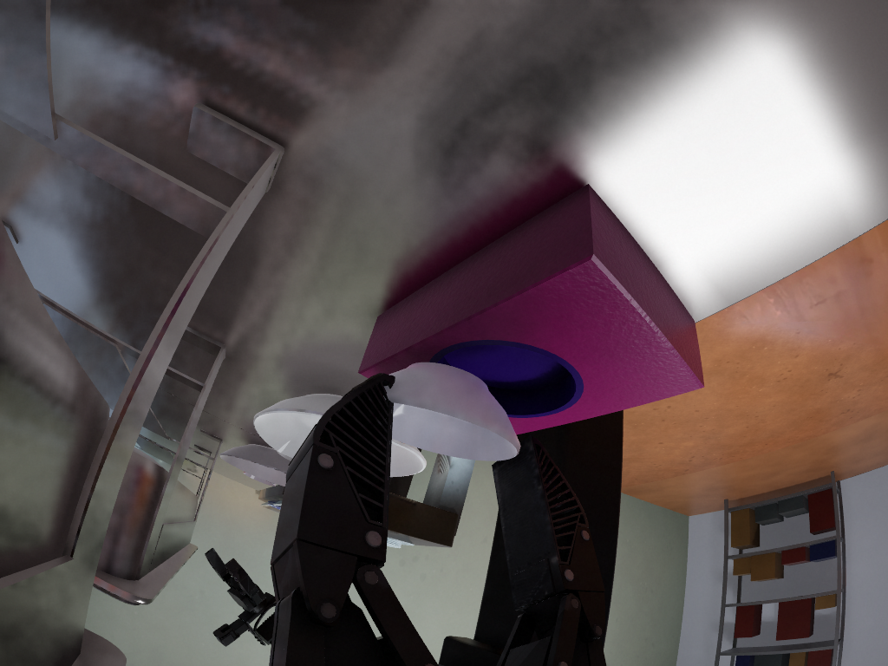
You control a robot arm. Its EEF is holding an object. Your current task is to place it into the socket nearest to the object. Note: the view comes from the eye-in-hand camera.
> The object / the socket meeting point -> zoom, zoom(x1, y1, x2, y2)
zoom(230, 210, 610, 590)
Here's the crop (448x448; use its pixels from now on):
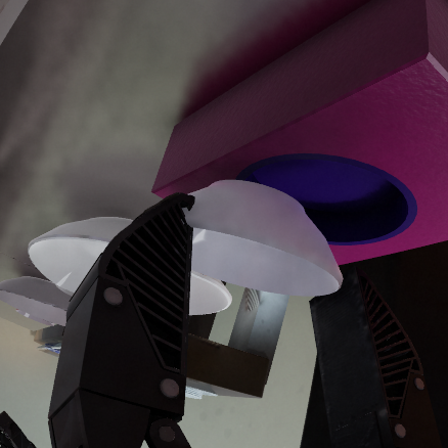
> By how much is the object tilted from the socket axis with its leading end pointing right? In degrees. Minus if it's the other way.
3
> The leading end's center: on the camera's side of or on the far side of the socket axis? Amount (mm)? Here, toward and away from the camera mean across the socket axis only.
Camera's side, 7 mm
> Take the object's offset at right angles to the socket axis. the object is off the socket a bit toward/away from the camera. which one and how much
toward, 7 mm
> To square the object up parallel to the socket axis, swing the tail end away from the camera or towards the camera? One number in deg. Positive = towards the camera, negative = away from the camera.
6
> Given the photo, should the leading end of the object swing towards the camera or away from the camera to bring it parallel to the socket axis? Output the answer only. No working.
Away
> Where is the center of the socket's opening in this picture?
[324, 206]
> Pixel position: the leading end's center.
[256, 202]
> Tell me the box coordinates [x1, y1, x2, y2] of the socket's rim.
[241, 159, 408, 241]
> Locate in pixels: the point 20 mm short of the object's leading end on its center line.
[241, 255]
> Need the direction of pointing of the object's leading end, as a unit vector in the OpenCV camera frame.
[0.25, -0.86, 0.45]
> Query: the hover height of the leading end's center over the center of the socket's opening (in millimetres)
7 mm
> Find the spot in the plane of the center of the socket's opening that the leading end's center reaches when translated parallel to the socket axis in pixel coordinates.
[260, 185]
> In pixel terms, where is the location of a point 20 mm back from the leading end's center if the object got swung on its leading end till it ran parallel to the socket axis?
[244, 253]
